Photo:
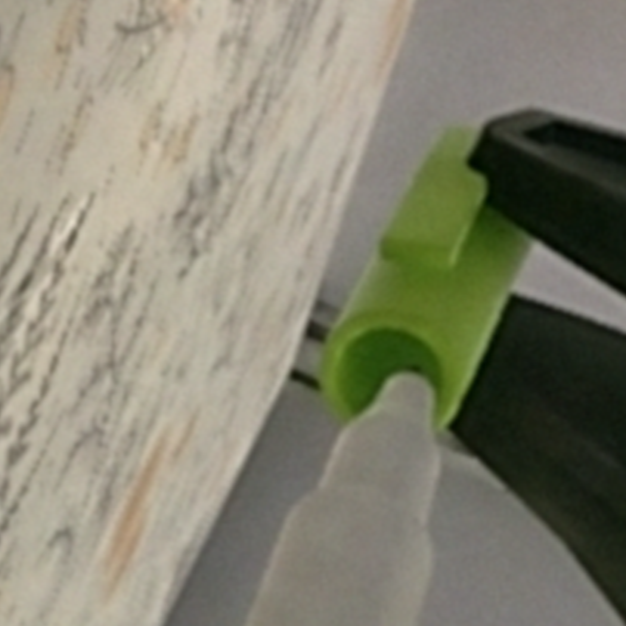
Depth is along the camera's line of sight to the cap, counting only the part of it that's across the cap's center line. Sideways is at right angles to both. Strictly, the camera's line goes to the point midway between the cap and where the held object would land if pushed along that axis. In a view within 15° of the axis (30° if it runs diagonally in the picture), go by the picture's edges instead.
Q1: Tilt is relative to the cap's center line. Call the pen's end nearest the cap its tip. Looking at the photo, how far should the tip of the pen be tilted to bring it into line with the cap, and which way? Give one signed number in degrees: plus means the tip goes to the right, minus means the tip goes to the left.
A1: 4°
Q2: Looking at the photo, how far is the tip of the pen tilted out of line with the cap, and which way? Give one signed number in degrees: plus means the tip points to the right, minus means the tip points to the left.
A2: -4°
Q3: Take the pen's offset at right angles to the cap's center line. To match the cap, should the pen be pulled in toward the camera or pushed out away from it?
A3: Pushed out
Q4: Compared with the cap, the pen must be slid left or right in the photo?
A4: Left
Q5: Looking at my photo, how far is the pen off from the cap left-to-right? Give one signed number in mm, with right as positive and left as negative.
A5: +1.5 mm
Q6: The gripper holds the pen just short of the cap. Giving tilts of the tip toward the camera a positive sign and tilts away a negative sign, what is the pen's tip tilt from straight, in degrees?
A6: +7°
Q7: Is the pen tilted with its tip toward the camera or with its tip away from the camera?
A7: It's tilted 7° with its tip toward the camera.
